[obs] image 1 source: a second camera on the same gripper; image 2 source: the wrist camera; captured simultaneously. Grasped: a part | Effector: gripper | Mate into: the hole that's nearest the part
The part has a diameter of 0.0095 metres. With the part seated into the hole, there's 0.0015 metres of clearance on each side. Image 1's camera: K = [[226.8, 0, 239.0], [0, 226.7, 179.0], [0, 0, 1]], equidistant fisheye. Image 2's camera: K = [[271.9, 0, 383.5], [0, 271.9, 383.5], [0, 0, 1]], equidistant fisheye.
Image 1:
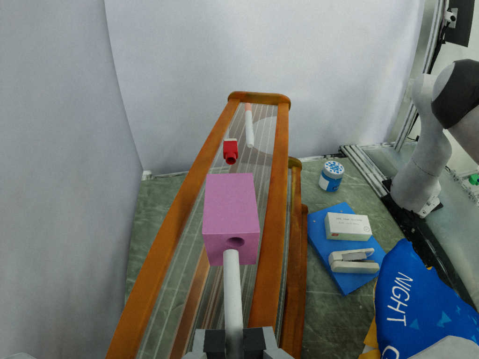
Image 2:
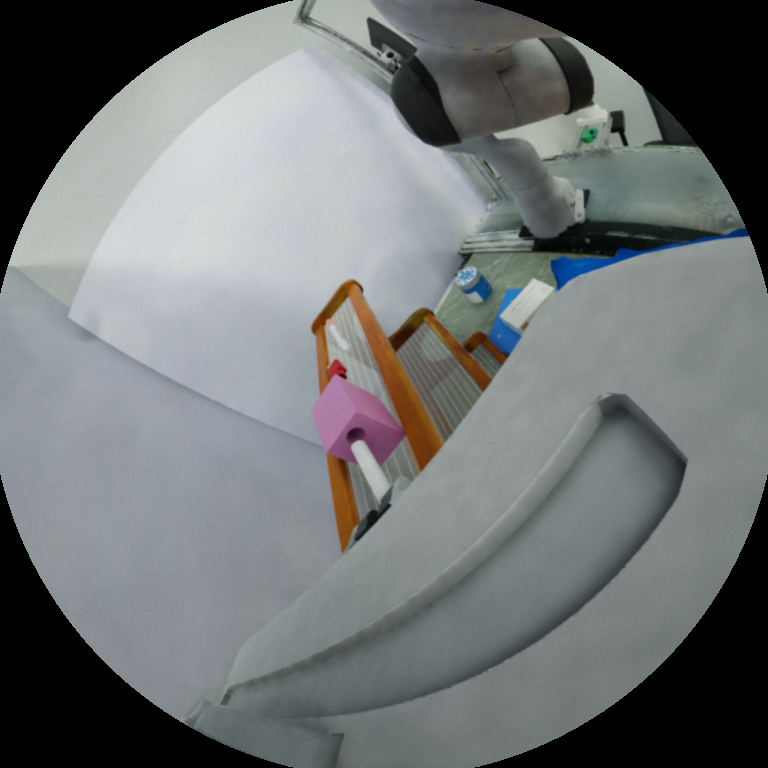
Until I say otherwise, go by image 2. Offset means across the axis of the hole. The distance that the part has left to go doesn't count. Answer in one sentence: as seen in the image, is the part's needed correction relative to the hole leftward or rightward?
Its needed correction is rightward.
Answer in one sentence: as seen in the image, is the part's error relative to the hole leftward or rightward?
Its error is leftward.
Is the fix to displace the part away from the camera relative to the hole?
No
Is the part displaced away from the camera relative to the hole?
Yes
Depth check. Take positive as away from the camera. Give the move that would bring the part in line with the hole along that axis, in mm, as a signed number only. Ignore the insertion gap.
-2.9
